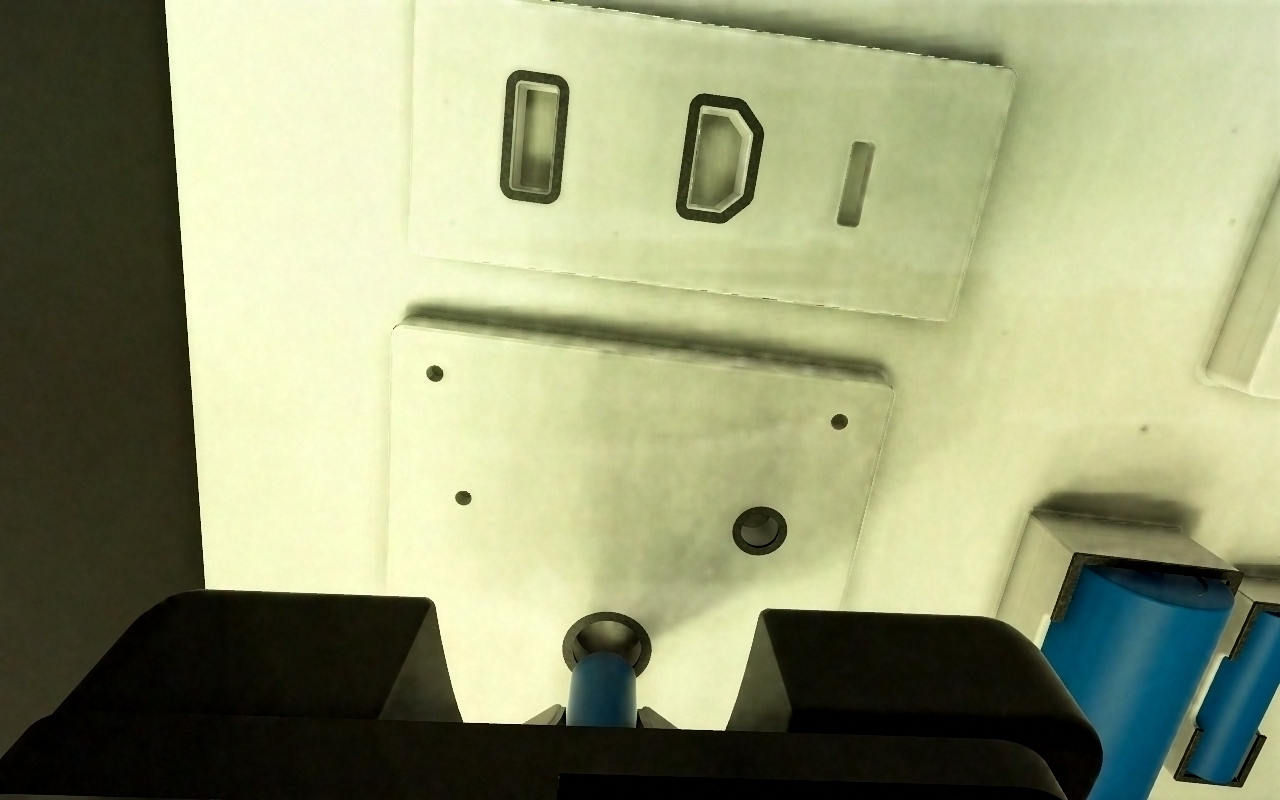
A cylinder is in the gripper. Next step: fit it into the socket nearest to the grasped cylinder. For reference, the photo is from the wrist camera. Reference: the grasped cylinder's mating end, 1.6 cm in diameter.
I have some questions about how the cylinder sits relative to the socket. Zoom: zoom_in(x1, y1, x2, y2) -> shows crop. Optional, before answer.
zoom_in(520, 580, 710, 770)
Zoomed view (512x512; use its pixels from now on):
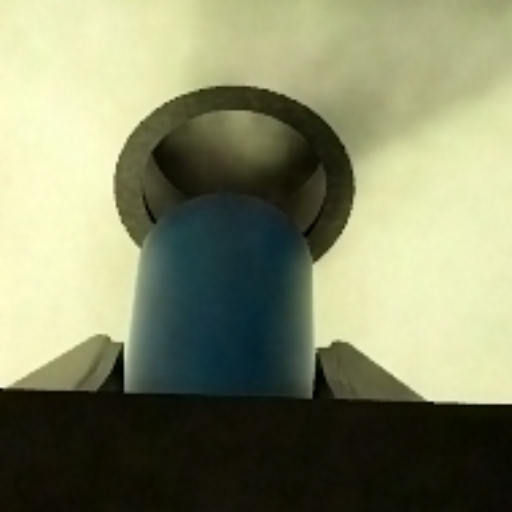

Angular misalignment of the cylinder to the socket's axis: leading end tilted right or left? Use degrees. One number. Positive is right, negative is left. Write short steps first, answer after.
Leading end at (225, 269)
10 mm back along its center line: (221, 335)
If it were straight, that would be at (220, 348)
The difference has a component of 0.6 px right
At about 11.57 px/mm, that's 0.6 / 11.57 = 0.1 mm
Its back end leans asin(0.1 / 10) = 1° that way, so its leading end points left
=> -1

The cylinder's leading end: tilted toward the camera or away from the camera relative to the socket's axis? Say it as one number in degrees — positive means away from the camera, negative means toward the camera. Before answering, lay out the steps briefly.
Leading end at (225, 269)
10 mm back along its center line: (221, 335)
If it were straight, that would be at (220, 348)
The difference has a component of 12.7 px toward the camera
At about 9.45 px/mm, that's 12.7 / 9.45 = 1.3 mm
Its back end leans asin(1.3 / 10) = 7° that way, so its leading end points away from the camera
=> 7

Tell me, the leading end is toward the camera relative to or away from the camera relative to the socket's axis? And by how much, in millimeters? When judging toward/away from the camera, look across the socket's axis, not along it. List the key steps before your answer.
Leading end at (225, 269), socket at (234, 189)
Gap along the axis ≈ 4.2 mm
Pushed straight in, it lands at (227, 238)
Its miss has a component of 49.8 px away from the camera
Scale that way ≈ 8.99 px/mm
Offset = 49.8 / 8.99 = 5.5 mm
=> Away, 5.5 mm
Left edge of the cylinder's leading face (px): (137, 265)
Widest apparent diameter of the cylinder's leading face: 175 px
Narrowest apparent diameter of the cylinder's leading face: 158 px
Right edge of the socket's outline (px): (327, 194)
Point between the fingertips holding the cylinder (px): (208, 385)
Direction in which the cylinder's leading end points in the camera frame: [-0.02, -0.18, 0.98]
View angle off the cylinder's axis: 32°
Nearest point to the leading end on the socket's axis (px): (232, 219)
